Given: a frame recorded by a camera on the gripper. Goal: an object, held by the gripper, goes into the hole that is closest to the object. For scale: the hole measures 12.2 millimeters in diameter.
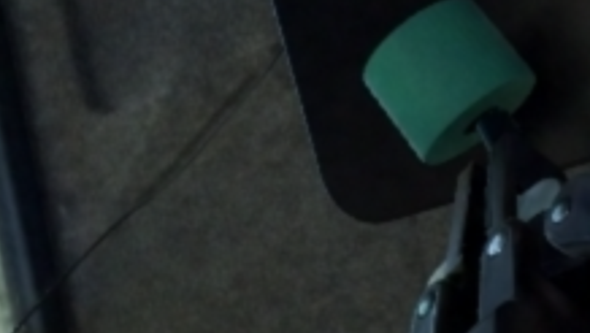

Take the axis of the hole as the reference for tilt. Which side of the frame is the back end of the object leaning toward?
Left
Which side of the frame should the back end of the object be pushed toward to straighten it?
Right
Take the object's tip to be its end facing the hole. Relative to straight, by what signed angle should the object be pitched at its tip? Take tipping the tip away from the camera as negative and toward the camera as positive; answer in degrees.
+14.5°
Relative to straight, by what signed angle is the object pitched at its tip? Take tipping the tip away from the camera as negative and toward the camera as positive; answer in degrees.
-14.5°
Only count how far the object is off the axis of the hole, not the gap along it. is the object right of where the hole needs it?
yes
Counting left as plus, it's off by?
-2.3 mm
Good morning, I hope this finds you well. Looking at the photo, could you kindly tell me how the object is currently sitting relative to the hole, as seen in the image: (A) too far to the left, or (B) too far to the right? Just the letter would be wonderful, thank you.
B
